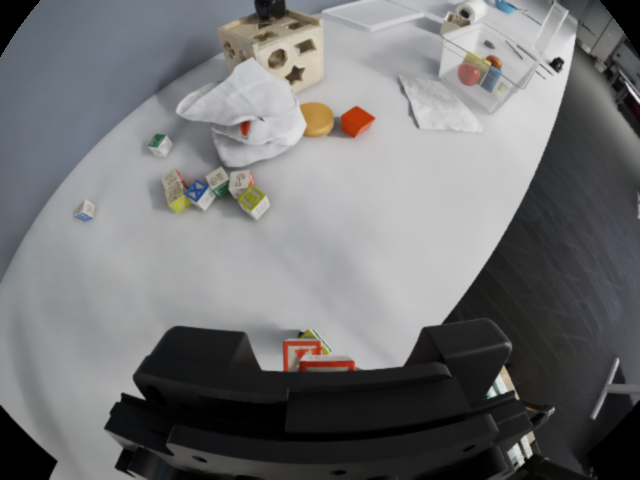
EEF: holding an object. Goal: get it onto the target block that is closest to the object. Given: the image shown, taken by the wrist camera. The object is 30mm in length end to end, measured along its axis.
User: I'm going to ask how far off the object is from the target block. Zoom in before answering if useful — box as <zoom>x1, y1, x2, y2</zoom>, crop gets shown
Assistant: <zoom>250, 300, 380, 430</zoom>
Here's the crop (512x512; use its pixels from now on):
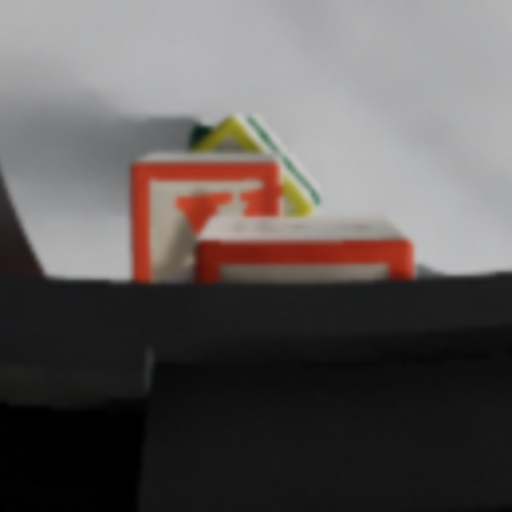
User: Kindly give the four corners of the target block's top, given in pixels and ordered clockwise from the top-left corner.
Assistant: (129, 160), (283, 161), (285, 308), (131, 306)
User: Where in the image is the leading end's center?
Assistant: (299, 302)
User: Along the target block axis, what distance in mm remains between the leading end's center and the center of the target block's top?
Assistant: Hard to tell from nearly end-on: probably 27 to 48 mm. A side view would settle it.
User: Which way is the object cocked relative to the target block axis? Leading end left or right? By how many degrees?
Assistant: Unclear from this view: probably between 22° left and 16° right. I'd look again from closer, or from another side.
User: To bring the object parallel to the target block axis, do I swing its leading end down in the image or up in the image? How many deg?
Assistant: Can't tell exactly from this view: somewhere between 32° up and 6° down. A closer look or another angle would help.
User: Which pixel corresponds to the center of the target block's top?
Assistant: (206, 235)
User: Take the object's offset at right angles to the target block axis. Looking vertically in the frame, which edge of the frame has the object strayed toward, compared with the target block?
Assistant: The bottom edge
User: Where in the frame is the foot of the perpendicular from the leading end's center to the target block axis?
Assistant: (190, 264)
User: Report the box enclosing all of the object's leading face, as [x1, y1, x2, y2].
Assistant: [207, 213, 390, 384]
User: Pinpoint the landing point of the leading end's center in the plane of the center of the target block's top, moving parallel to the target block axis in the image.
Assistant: (296, 266)
